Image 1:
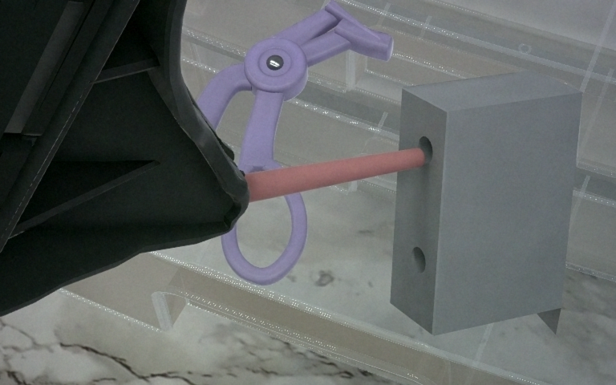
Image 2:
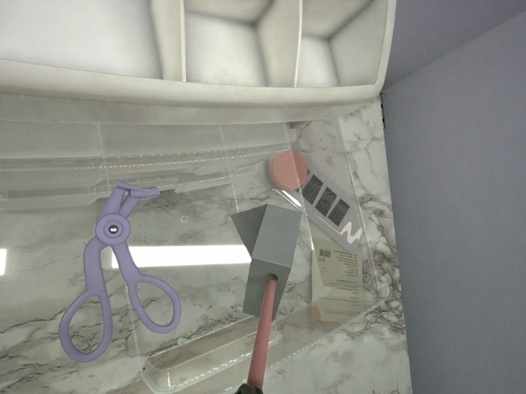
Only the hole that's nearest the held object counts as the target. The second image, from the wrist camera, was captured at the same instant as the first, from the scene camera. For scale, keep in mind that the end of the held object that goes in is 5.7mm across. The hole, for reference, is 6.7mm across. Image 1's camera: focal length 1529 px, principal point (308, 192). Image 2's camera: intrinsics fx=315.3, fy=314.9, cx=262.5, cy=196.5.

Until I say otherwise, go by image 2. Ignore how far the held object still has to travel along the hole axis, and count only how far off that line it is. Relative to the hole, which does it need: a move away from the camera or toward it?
toward
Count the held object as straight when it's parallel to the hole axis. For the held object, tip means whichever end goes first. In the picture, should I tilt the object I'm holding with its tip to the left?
No
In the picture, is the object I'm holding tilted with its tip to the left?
Yes
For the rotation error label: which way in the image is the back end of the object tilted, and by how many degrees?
Right, 3°
